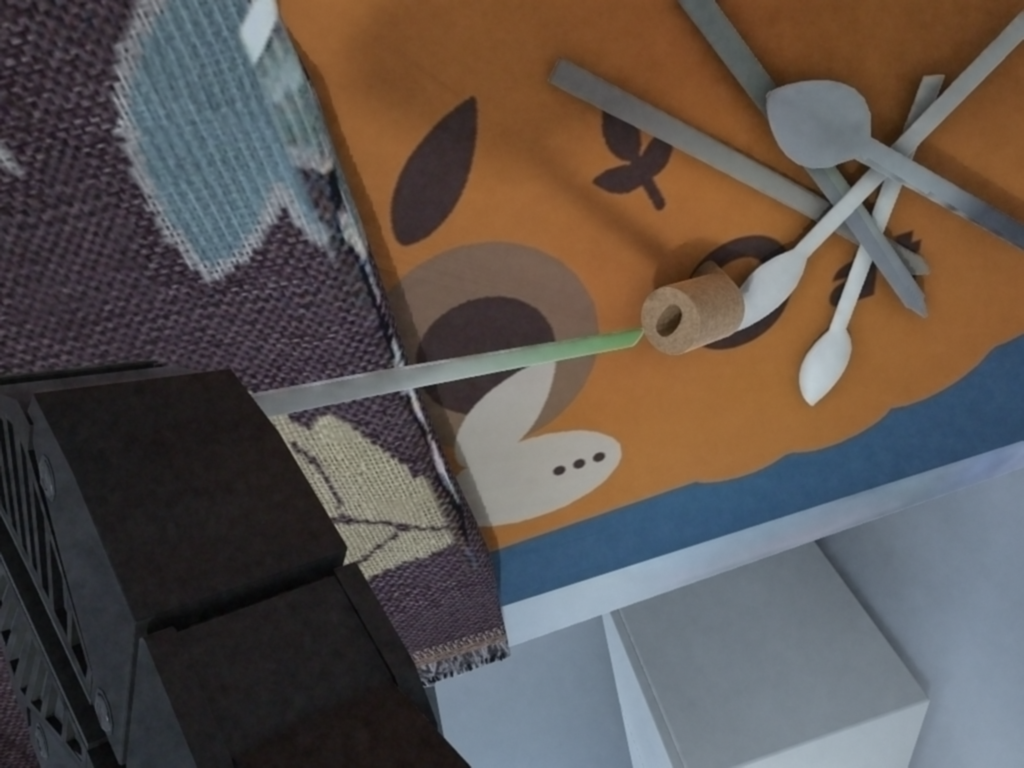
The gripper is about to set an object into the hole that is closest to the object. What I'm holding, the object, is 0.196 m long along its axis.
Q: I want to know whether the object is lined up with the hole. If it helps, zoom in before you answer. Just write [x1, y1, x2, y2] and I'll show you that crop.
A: [570, 260, 720, 410]
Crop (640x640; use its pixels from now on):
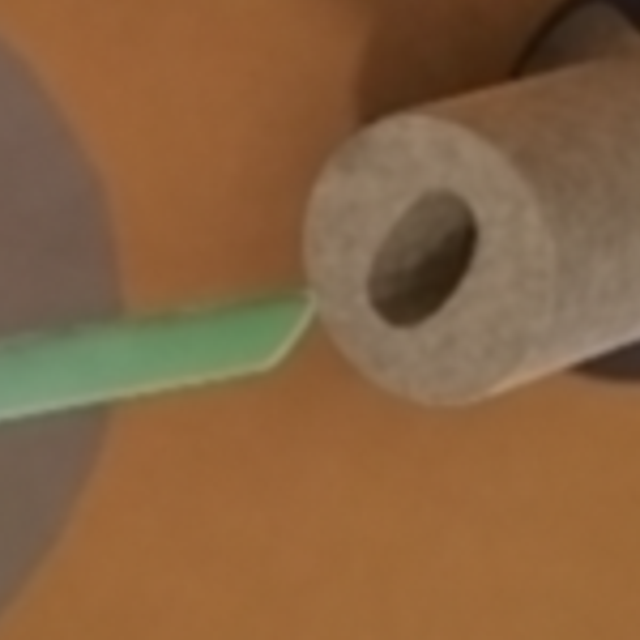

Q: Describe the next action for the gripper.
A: Swing the object's back end 4 deg toward the bottom of the picture and 6 deg further from the camera, pivoting on its leading end. Move the object 2 mm toward the top of the picture. Then slide it straight in.
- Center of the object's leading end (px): (286, 330)
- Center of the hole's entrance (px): (422, 260)
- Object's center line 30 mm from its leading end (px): (68, 371)
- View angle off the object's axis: 33 deg

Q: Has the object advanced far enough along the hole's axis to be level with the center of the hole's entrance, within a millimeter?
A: No
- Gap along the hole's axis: 22 mm
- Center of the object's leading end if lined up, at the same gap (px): (264, 310)
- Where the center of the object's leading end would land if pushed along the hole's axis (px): (444, 278)
